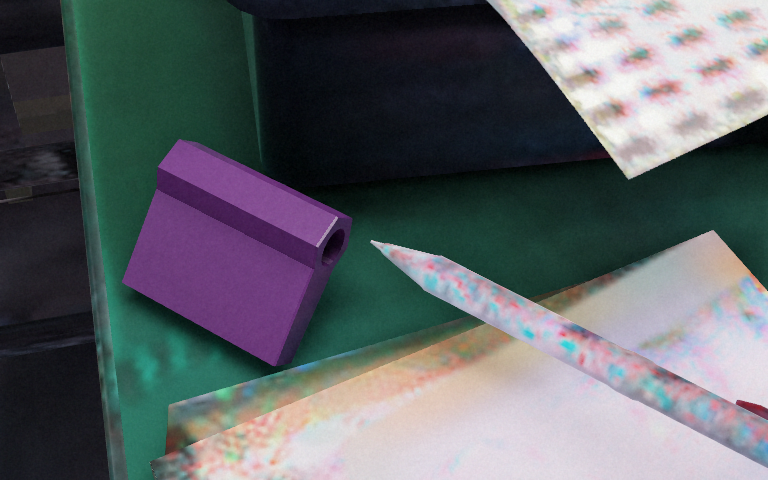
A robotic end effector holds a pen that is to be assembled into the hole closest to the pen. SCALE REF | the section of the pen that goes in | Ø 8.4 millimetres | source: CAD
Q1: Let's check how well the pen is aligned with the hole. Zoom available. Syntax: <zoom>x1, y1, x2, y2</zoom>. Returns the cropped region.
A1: <zoom>290, 140, 500, 350</zoom>
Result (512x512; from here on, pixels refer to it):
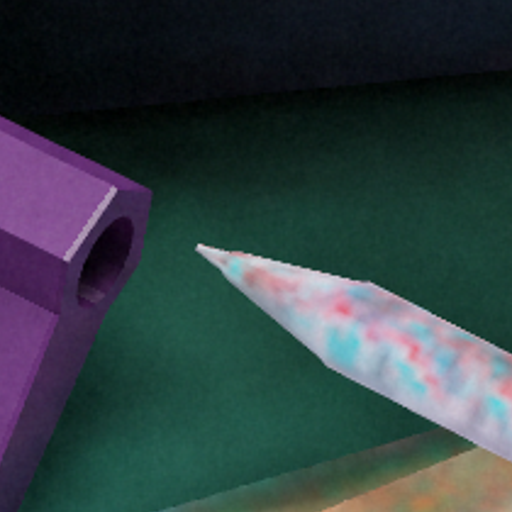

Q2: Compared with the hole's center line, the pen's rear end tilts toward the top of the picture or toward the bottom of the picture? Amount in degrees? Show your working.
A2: Leading end at (197, 247)
20 mm back along its center line: (387, 343)
If it were straight, that would be at (387, 341)
The difference has a component of 2.3 px toward the bottom of the picture
At about 11.25 px/mm, that's 2.3 / 11.25 = 0.2 mm
Its rear end leans asin(0.2 / 20) = 1° that way, so its leading end points toward the top of the picture
Final answer: 1 deg down
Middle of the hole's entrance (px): (105, 262)
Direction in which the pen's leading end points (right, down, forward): [-0.85, -0.43, 0.32]
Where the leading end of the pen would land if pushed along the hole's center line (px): (125, 211)
